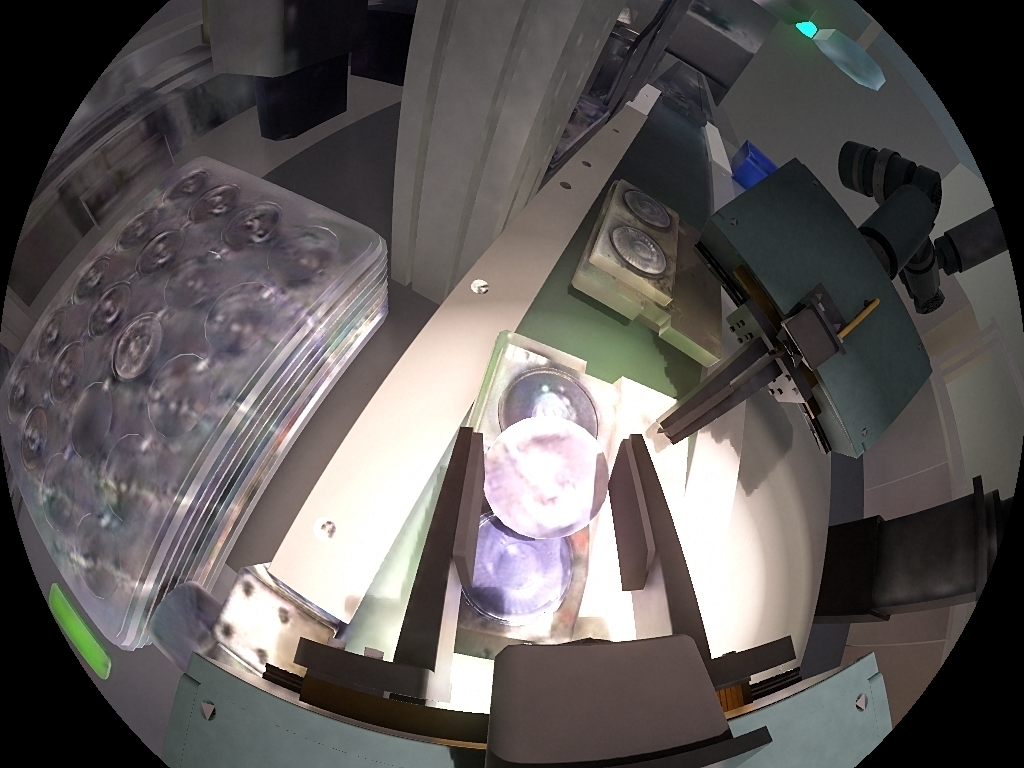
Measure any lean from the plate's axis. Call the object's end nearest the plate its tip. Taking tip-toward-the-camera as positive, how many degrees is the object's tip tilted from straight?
-15 degrees
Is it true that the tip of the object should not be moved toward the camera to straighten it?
No
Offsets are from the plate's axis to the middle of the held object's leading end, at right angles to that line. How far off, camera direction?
4 mm too close to the camera.
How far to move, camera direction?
4 mm away from the camera.
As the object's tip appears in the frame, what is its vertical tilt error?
Tip tilted down
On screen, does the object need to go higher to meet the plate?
No
